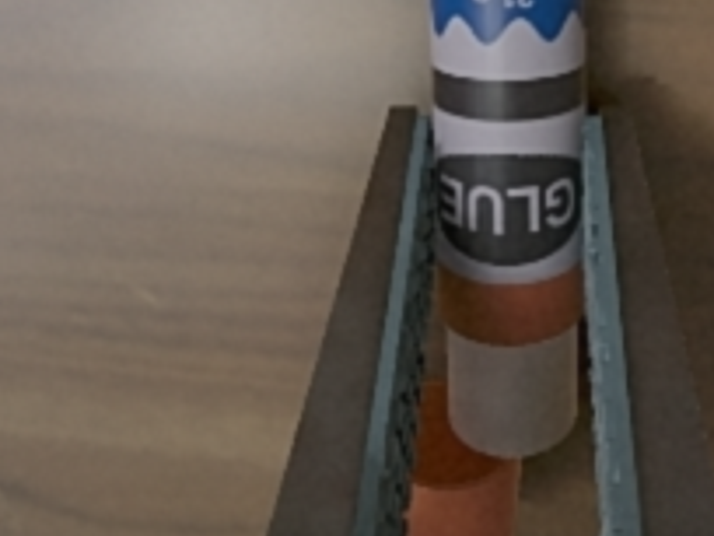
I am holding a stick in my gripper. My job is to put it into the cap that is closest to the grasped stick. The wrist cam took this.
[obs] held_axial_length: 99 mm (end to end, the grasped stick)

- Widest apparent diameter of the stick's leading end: 128 px
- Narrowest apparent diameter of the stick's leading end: 93 px

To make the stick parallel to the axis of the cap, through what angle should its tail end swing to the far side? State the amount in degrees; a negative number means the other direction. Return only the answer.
1

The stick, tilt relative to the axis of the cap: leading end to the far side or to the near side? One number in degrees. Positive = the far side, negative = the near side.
1
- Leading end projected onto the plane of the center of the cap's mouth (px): (511, 425)
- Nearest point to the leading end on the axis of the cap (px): (450, 411)
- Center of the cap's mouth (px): (449, 429)
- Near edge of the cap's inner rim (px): (442, 483)
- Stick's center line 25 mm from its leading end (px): (511, 273)
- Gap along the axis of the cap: 3 mm
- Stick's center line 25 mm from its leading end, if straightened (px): (523, 272)

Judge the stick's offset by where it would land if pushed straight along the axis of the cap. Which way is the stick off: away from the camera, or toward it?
away
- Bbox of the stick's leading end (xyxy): [449, 364, 576, 458]

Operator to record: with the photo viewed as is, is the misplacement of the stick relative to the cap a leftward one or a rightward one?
Rightward
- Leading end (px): (512, 407)

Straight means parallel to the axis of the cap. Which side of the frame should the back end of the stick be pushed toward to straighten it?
Right

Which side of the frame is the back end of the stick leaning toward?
Left
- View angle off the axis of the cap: 52°
